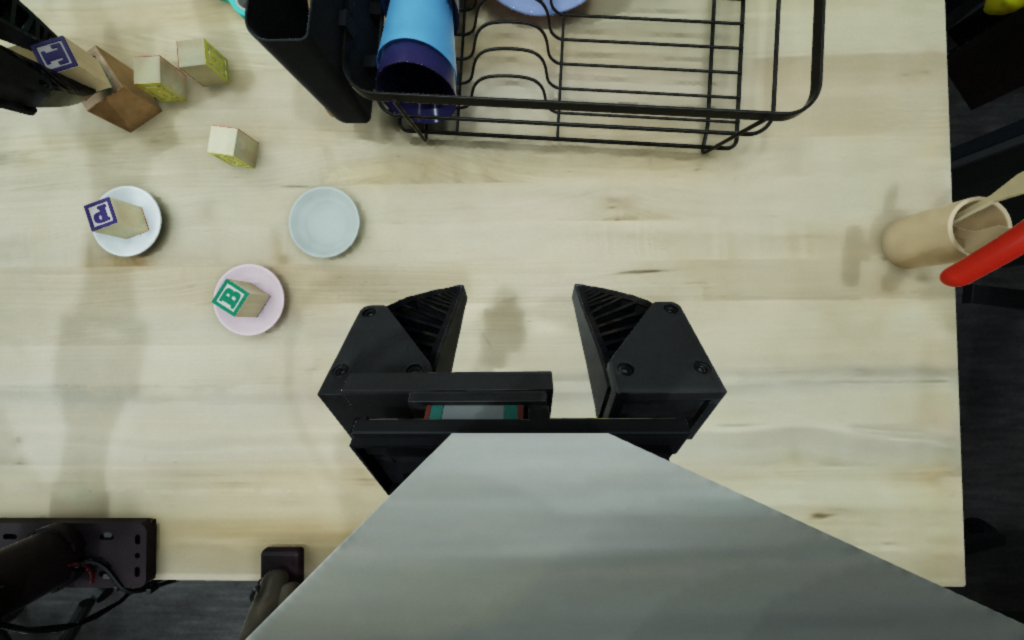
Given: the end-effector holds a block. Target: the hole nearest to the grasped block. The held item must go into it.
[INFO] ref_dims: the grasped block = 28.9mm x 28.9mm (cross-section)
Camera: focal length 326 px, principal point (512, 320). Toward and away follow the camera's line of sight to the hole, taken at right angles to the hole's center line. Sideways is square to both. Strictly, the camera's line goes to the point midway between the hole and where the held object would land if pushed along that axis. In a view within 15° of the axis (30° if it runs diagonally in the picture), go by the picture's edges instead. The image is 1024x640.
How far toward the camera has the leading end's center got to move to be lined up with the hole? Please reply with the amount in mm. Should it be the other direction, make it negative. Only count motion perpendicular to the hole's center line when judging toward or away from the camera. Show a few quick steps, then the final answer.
Leading end at (91, 78), hole at (89, 75)
Gap along the axis ≈ 9.4 mm
Pushed straight in, it lands at (103, 85)
Its miss has a component of 16.6 px toward the camera
Scale that way ≈ 0.92 px/mm
Offset = 16.6 / 0.92 = 18.0 mm
Answer: -18.0
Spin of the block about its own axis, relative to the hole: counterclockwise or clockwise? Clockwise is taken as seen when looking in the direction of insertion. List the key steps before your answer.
Across its leading end, its midline runs from (76, 83) to (106, 74)
Matched to the hole, that would run from (77, 85) to (104, 71)
So it's rolled about 10° clockwise
Answer: clockwise
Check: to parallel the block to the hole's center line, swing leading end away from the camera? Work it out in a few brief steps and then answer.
If it were straight, the block would be seen about 58° from end-on
It's seen about 50° from end-on
Its tail end leans 58 - 50 = 8° toward the camera, so its leading end points away from the camera
Answer: no
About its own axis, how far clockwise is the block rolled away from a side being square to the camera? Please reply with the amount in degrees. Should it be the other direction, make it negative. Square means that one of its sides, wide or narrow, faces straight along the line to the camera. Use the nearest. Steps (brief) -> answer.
Across its leading end, its midline runs from (76, 83) to (106, 74)
Square to the camera, that would run from (82, 90) to (99, 67)
So it's rolled about 34° clockwise
Answer: +34
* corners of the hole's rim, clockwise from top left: (70, 71), (94, 55), (109, 78), (85, 95)
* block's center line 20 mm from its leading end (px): (67, 63)
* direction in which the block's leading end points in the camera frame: [-0.13, -0.01, 0.99]
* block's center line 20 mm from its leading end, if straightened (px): (63, 62)
